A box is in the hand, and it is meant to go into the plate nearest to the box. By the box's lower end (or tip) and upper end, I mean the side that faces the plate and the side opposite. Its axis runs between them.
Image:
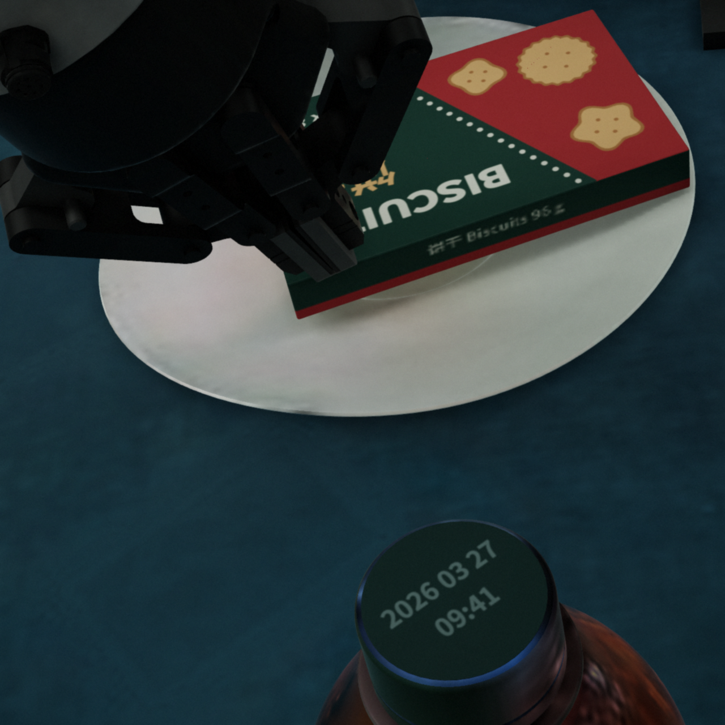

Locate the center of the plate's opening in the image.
(385, 193)

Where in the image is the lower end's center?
(457, 173)

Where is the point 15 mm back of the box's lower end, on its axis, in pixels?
(451, 141)

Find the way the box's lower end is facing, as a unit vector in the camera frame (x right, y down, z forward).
[0.17, 0.67, 0.73]

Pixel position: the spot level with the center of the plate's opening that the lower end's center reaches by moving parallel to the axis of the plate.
(458, 179)

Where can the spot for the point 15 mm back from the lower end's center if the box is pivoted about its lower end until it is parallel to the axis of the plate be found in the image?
(451, 141)
